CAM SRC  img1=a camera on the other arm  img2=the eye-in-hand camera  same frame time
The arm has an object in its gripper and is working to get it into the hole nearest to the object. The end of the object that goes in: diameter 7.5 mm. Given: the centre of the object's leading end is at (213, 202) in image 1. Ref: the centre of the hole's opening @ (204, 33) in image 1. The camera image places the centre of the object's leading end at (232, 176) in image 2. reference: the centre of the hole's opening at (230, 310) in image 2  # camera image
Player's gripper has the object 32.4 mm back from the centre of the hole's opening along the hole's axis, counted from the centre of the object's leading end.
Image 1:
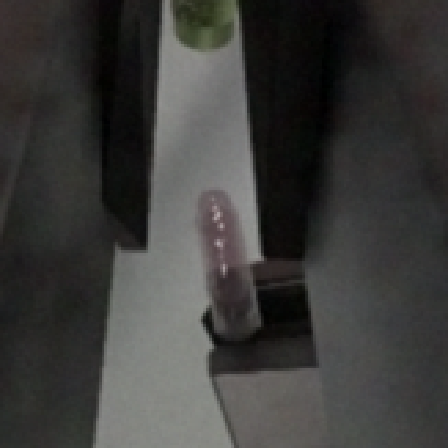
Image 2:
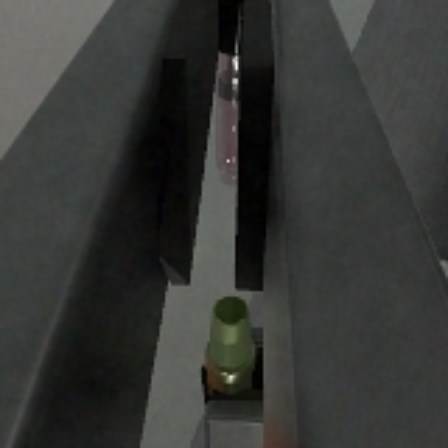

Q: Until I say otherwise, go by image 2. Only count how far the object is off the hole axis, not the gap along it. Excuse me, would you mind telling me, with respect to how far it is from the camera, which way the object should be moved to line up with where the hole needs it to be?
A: Farther from the camera
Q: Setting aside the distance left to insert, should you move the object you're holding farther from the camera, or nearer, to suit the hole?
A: Farther
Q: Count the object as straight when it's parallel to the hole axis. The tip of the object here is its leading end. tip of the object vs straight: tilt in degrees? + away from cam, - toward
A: +9°
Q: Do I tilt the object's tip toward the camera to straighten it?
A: Yes.
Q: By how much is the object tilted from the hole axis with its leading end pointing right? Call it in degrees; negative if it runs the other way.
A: -1
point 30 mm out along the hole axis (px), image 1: (203, 190)
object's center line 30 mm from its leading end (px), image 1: (238, 329)
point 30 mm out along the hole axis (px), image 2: (232, 183)
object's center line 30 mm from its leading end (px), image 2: (235, 44)
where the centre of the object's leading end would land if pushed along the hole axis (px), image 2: (230, 315)
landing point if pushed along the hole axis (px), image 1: (215, 33)
